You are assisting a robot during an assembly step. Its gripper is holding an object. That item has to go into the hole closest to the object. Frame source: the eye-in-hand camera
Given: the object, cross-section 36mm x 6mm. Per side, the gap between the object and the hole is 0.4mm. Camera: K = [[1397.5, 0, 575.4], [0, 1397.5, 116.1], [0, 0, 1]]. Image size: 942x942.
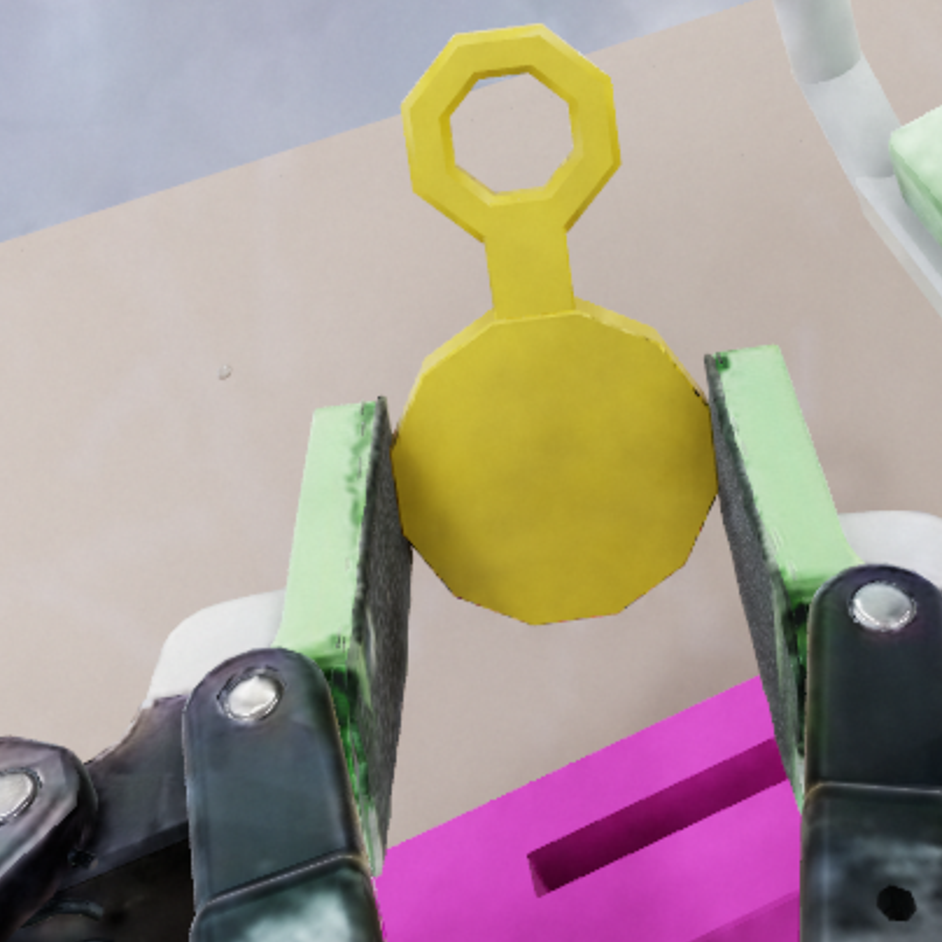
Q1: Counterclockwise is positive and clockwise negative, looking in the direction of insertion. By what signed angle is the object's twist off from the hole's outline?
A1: -7°
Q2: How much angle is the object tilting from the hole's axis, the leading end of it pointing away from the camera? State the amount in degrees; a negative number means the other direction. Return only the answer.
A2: -11
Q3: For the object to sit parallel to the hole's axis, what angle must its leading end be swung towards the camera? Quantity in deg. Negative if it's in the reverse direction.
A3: -11
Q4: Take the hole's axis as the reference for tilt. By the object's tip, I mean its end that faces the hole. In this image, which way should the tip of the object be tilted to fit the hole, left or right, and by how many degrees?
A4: Right, 17 degrees
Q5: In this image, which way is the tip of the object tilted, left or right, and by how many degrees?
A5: Left, 17 degrees
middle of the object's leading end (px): (574, 608)
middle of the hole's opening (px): (666, 812)
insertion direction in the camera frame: [0.34, 0.86, 0.39]
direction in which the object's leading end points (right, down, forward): [0.12, 0.98, 0.15]
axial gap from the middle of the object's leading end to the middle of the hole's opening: 34.5 mm
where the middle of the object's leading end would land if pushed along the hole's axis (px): (669, 807)
